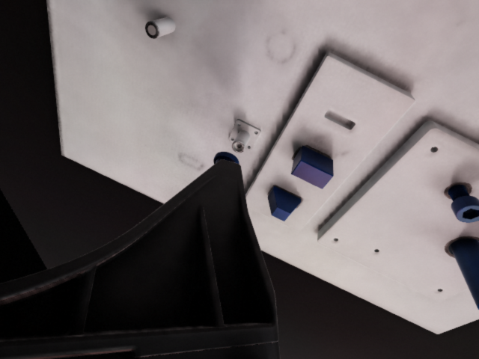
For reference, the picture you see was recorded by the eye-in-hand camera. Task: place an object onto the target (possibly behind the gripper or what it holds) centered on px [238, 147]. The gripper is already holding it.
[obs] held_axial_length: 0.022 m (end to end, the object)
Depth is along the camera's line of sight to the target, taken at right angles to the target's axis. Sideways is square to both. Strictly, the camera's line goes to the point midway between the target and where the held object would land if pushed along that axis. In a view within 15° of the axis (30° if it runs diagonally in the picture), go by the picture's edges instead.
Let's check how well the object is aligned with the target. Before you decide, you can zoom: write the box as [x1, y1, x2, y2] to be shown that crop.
[170, 110, 270, 210]
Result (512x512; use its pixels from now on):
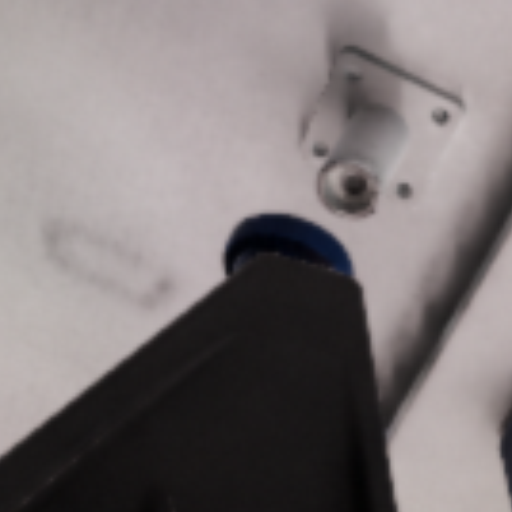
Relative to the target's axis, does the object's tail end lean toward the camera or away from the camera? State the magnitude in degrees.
Away, 14.5°
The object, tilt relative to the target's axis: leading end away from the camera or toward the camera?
Toward
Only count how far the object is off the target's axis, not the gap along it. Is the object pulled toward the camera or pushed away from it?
pulled
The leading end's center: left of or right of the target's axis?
Left
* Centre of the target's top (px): (348, 191)
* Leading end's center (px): (292, 256)
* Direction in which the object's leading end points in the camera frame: [0.26, -0.77, 0.58]
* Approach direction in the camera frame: [0.25, -0.58, 0.77]
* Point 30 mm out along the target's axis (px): (273, 333)
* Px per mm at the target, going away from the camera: 7.0
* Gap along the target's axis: 18.4 mm
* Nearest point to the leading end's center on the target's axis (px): (304, 273)
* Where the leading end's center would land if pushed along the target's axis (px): (336, 175)
